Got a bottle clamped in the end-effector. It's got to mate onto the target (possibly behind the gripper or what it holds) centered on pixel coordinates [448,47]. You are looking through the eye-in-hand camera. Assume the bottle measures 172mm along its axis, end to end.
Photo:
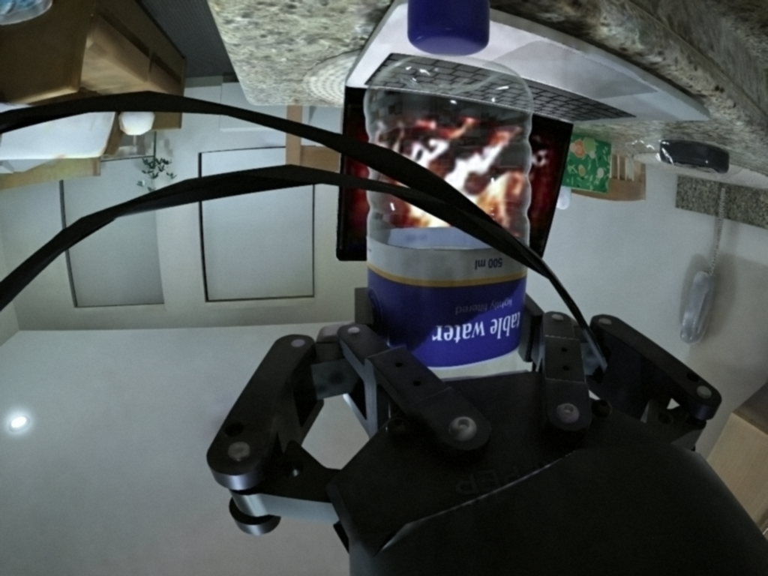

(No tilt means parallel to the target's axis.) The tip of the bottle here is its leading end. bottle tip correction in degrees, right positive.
3.4

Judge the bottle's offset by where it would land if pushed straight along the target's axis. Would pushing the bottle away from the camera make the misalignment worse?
Yes
